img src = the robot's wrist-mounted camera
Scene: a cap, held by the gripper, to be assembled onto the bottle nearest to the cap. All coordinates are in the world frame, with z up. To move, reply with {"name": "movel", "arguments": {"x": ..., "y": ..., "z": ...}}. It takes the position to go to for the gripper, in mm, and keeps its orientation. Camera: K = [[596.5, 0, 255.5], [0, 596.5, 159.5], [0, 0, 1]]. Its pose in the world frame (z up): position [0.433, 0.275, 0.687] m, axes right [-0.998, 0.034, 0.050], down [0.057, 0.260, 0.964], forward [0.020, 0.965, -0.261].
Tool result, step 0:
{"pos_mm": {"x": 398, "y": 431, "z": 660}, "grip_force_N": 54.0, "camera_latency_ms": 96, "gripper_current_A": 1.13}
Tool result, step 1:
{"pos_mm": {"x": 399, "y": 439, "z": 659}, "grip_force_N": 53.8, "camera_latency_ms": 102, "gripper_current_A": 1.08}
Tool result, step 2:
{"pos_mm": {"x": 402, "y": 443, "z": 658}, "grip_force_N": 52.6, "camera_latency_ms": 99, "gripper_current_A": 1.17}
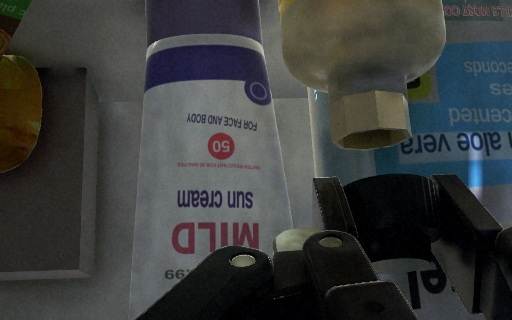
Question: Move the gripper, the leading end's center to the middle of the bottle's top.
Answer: {"name": "movel", "arguments": {"x": 404, "y": 442, "z": 643}}
